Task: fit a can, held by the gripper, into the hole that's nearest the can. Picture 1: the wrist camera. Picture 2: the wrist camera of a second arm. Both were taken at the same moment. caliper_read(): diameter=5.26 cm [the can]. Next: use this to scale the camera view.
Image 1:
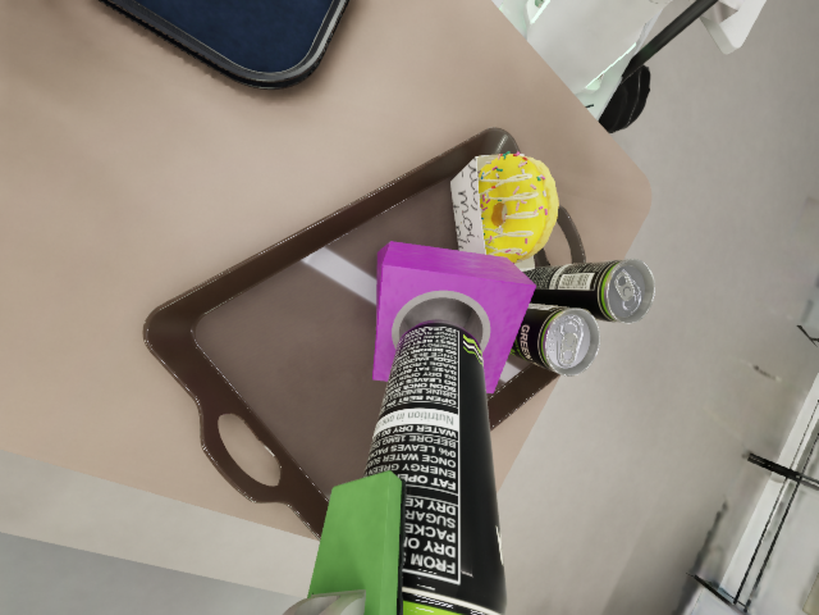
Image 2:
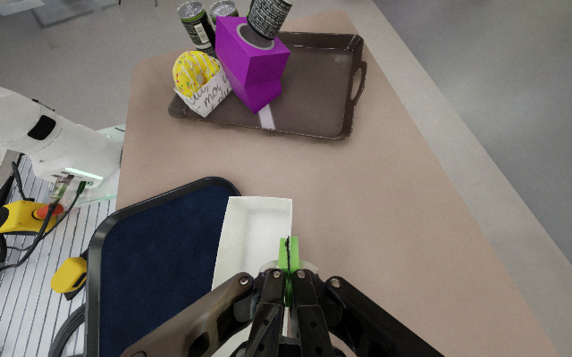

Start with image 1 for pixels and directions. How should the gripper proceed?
Tilt the can's tail end 9° right and 7° closer to the camera, pivoting on its leading end. Move the can 1.7 mm right and 3.1 mm closer to the camera. Then push it straight in.
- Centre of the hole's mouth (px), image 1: (440, 335)
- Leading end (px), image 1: (439, 344)
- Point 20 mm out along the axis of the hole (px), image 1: (443, 354)
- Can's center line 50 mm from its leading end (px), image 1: (433, 416)
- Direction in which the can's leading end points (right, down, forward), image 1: [0.15, -0.60, 0.79]
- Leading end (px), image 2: (258, 32)
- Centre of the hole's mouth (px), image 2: (256, 36)
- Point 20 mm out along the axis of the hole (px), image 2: (259, 22)
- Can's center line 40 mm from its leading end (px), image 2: (270, 6)
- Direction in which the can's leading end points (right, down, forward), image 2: [-0.55, 0.40, 0.73]
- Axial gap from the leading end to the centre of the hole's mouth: 5.8 mm
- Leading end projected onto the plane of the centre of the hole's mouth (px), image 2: (258, 36)
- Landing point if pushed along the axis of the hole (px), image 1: (438, 339)

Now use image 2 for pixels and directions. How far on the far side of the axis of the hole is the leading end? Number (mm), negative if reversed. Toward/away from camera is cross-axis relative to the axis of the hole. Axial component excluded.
1.8
